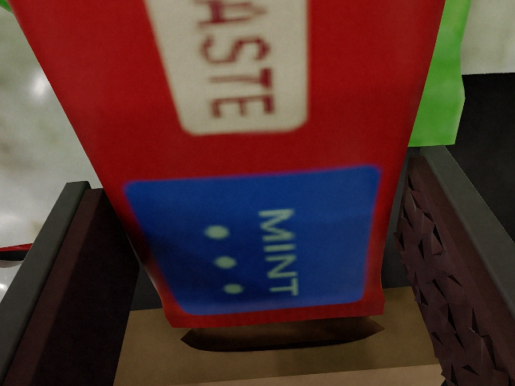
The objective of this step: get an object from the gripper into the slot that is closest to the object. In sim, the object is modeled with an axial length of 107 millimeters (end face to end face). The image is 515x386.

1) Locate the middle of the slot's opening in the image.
(280,333)
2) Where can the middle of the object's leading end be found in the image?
(276,321)
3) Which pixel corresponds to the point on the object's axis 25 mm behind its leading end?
(265,260)
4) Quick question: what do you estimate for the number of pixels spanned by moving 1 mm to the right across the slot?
4.0
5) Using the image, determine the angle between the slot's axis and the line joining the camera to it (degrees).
24°
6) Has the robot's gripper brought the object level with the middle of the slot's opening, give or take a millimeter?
no
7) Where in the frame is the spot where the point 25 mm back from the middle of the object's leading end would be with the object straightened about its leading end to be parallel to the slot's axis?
(266,261)
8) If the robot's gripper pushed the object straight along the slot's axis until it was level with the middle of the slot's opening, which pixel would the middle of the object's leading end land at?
(279,341)
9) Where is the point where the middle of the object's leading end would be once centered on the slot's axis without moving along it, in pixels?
(277,312)
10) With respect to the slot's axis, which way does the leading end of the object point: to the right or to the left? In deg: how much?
0°
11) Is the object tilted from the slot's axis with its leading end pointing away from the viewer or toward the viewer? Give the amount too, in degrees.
toward, 1°
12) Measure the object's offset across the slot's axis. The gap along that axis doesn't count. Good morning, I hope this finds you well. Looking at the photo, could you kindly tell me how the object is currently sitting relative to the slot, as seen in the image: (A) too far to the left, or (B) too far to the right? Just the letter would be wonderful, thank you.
A
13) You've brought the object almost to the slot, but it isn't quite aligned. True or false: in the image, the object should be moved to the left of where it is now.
False
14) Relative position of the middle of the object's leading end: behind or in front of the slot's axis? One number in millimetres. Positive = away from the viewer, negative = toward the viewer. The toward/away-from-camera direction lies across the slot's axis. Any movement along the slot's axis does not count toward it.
-2
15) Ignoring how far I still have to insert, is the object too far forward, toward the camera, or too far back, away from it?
It's too far forward.
